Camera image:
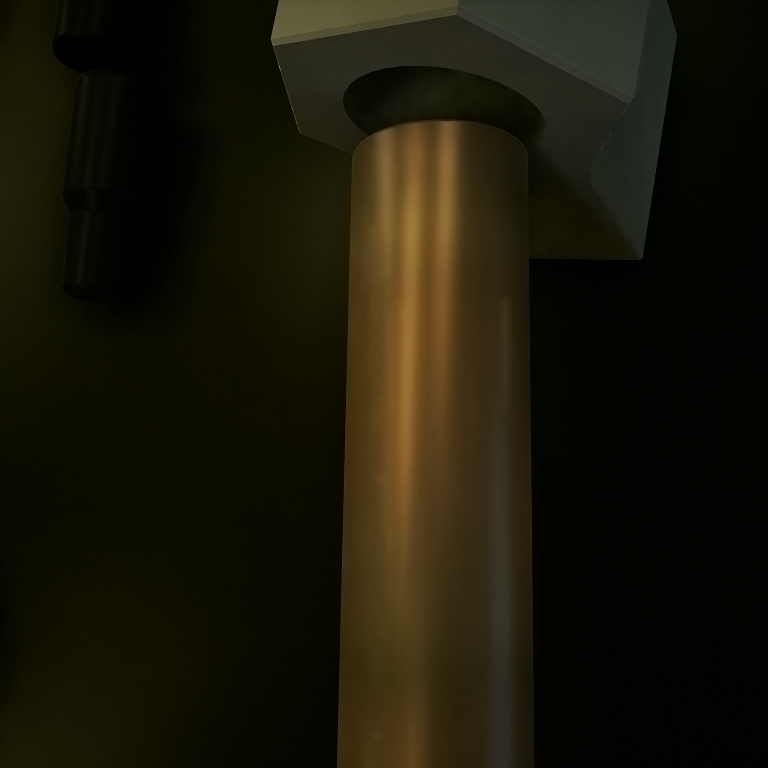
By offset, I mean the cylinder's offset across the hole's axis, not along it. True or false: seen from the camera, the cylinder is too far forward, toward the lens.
False

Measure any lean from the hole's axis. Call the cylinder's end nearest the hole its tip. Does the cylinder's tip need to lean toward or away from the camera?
It needs to lean toward the camera.

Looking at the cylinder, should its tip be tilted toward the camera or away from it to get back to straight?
toward

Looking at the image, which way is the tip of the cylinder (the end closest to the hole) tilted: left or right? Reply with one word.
left

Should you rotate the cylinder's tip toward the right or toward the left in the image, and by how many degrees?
Toward the right, 9°
